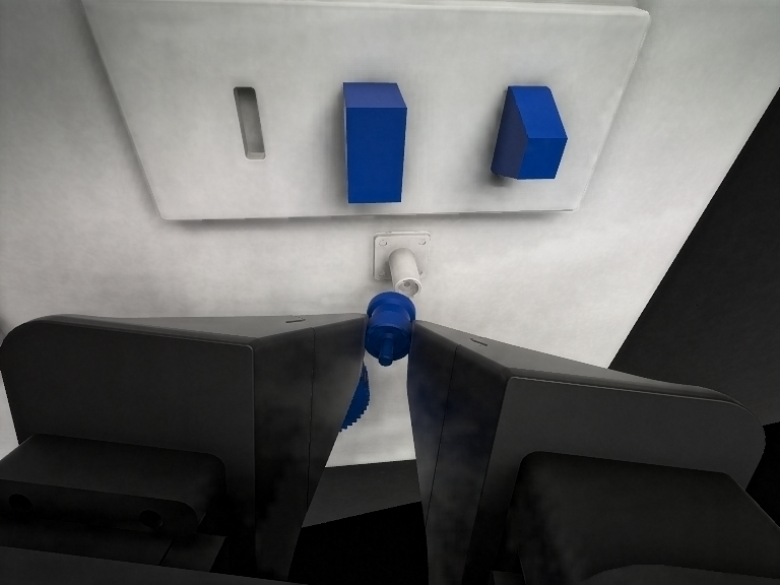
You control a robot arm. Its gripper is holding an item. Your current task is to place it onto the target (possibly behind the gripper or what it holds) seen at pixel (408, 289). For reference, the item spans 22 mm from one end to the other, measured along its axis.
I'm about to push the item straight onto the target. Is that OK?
Not yet. Swing the item's tail end 9.5° right and 9.9° to the far side, pivoting on its leading end. Shift the item 6 mm right and 3 mm to the near side. Then push it straight on.
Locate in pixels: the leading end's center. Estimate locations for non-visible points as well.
(391, 311)
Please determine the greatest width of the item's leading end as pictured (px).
49
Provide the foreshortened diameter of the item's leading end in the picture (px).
39
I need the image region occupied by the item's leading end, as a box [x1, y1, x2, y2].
[367, 290, 415, 329]
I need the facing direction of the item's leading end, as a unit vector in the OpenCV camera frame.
[0.08, -0.56, 0.83]
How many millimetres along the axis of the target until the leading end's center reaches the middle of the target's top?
5 mm
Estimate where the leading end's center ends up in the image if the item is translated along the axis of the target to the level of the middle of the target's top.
(389, 299)
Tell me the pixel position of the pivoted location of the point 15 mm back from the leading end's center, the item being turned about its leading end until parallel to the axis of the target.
(398, 350)
